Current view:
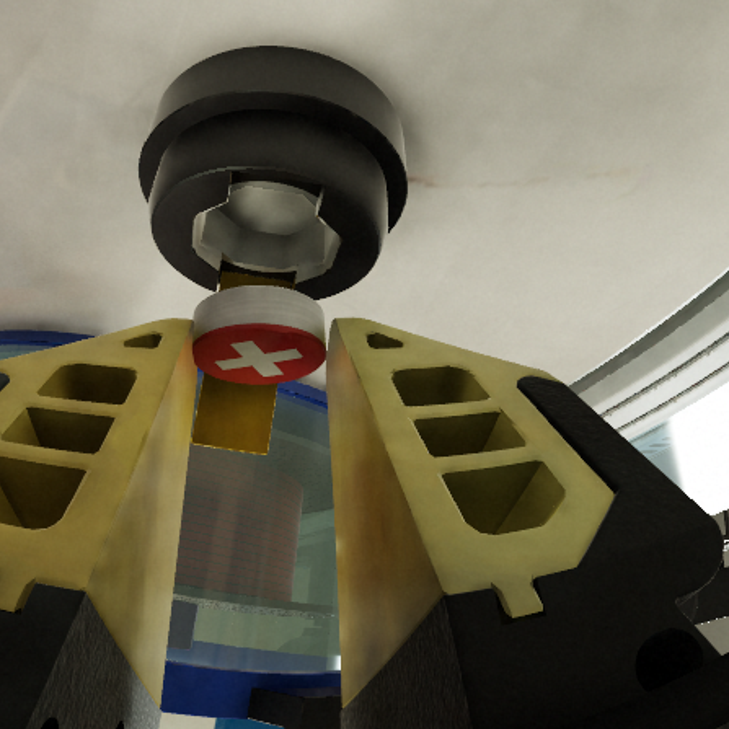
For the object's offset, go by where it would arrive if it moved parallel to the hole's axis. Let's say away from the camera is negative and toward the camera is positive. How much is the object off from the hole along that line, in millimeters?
-5 mm

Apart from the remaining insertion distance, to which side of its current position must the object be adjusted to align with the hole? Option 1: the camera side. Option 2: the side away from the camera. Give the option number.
1

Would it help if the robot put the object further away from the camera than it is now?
No

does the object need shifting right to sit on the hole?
no

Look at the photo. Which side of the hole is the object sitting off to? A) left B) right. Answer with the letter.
B

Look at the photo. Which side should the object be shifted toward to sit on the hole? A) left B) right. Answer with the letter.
A

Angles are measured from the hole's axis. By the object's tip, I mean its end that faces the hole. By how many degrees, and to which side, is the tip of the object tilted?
6° to the left
